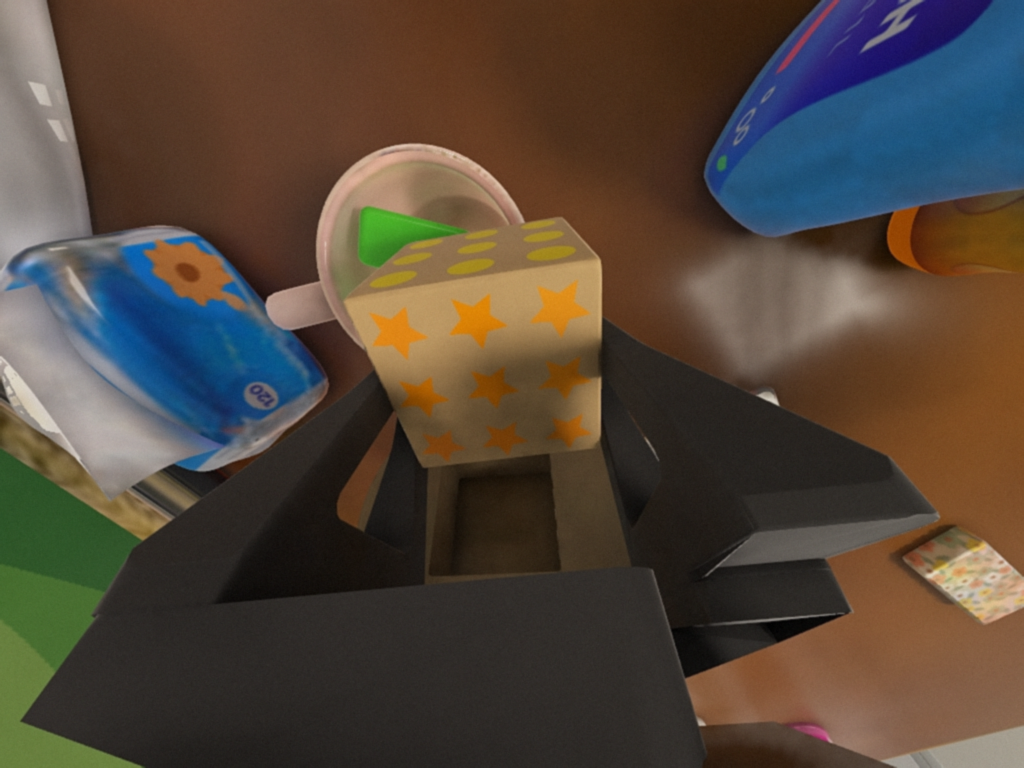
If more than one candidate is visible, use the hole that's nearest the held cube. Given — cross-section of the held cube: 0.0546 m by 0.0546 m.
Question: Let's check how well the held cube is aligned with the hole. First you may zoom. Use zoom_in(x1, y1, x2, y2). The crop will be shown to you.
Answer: zoom_in(150, 120, 730, 700)
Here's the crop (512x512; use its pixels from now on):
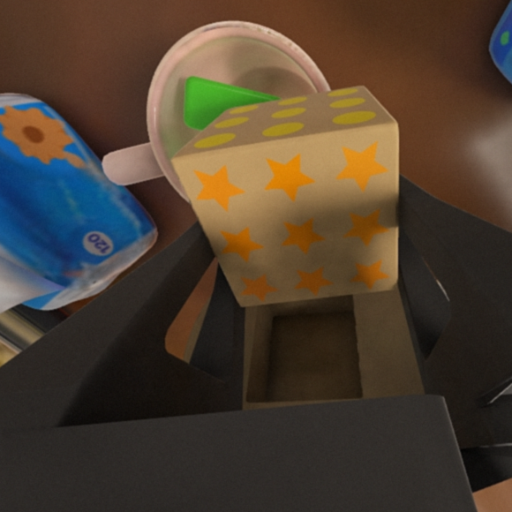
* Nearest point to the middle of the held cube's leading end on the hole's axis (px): (280, 294)
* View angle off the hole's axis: 20°
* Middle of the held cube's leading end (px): (316, 250)

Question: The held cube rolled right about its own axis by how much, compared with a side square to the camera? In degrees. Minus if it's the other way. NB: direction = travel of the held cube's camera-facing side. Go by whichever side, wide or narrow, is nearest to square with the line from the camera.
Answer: -7

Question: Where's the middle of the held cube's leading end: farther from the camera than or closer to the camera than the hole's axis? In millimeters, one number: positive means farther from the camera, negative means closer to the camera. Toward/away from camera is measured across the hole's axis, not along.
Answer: 13.7

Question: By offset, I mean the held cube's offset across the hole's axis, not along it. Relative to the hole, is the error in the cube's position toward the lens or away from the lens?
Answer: Away from the lens
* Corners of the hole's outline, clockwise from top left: (258, 295), (352, 288), (363, 398), (245, 403)
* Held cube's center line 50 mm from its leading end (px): (291, 127)

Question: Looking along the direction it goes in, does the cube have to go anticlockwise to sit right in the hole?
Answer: No

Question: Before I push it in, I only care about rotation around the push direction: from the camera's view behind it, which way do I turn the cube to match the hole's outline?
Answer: Clockwise
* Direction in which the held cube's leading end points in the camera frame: [0.15, 0.80, 0.57]
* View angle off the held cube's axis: 52°
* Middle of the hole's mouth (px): (304, 340)
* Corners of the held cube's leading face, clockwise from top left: (263, 222), (371, 207), (398, 291), (239, 309)
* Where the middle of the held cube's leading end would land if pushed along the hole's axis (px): (329, 304)

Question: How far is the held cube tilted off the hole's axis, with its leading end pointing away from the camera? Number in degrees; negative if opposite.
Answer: -16
